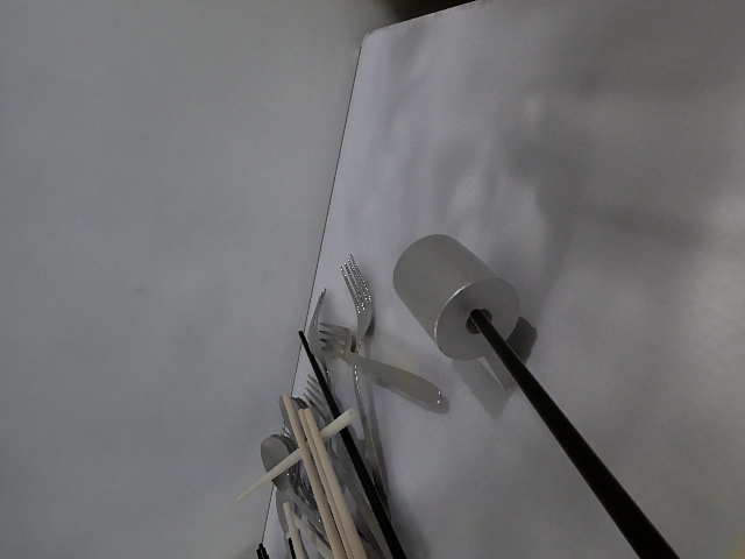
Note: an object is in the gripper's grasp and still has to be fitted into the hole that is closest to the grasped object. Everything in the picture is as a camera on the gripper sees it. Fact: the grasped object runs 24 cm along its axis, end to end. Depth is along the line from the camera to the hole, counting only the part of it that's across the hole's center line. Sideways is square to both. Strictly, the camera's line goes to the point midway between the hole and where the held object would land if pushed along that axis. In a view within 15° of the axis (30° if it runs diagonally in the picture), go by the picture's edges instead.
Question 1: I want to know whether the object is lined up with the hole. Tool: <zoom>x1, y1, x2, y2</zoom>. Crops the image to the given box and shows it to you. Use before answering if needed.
<zoom>430, 260, 550, 380</zoom>
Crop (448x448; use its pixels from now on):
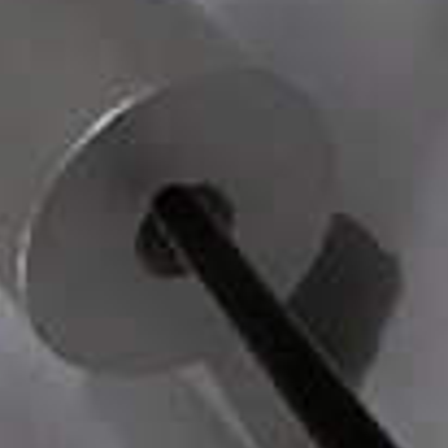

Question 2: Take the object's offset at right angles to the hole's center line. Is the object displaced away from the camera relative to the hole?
No

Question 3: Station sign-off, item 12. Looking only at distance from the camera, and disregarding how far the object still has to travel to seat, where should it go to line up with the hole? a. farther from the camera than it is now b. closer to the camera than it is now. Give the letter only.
a

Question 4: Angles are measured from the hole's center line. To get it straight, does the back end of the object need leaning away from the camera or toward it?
Away from the camera

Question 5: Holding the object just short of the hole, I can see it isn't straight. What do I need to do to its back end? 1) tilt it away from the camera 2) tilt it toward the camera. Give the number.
1
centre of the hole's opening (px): [185, 231]
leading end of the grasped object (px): [170, 200]
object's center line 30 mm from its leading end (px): [308, 384]
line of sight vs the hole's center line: 45.6°
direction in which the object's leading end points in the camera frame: [-0.19, -0.43, 0.88]
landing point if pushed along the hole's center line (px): [155, 186]
